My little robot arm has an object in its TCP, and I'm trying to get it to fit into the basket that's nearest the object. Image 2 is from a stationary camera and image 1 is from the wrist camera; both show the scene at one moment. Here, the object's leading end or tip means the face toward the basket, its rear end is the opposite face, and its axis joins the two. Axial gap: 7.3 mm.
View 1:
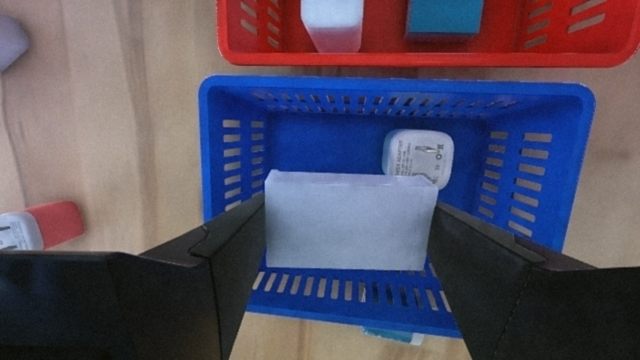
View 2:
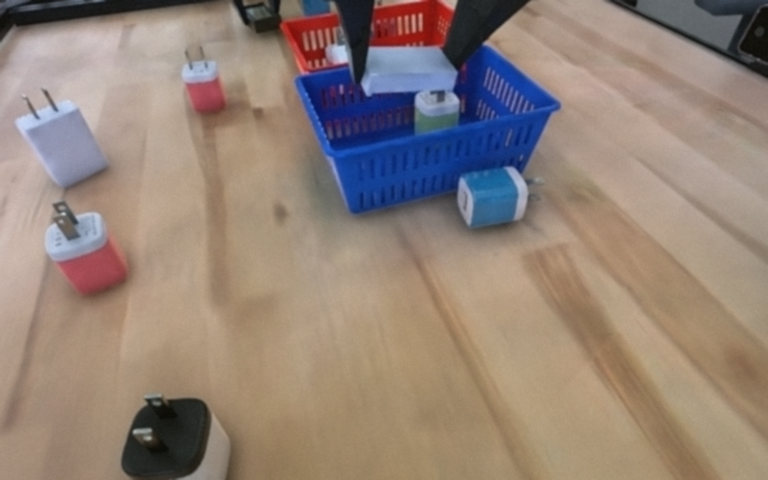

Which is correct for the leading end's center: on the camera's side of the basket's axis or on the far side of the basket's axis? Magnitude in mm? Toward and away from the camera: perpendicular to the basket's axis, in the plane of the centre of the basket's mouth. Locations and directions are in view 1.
4 mm to the camera's side
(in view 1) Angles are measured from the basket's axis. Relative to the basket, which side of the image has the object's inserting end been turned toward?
Left
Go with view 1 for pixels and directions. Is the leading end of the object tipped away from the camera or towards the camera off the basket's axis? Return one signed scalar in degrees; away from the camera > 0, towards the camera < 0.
-8
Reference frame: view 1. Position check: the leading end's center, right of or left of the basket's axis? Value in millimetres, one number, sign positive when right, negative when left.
-11
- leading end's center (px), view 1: (344, 211)
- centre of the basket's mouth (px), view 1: (371, 214)
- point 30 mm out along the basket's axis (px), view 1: (376, 243)
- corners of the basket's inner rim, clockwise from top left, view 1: (205, 84), (586, 94), (532, 340), (214, 301)
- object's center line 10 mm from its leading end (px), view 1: (347, 223)
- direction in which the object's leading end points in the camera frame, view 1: [-0.02, -0.32, 0.95]
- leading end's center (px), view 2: (402, 80)
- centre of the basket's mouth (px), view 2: (419, 90)
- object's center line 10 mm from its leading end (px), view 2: (405, 66)
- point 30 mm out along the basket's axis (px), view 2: (420, 44)
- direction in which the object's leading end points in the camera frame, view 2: [-0.14, 0.66, 0.74]
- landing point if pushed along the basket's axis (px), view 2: (402, 91)
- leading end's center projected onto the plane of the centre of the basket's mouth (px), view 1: (345, 206)
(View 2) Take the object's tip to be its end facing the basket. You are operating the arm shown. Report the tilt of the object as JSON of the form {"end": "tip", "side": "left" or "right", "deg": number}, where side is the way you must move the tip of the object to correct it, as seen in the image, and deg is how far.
{"end": "tip", "side": "right", "deg": 11}
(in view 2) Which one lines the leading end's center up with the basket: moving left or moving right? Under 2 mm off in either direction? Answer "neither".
right
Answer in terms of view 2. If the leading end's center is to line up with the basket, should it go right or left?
right
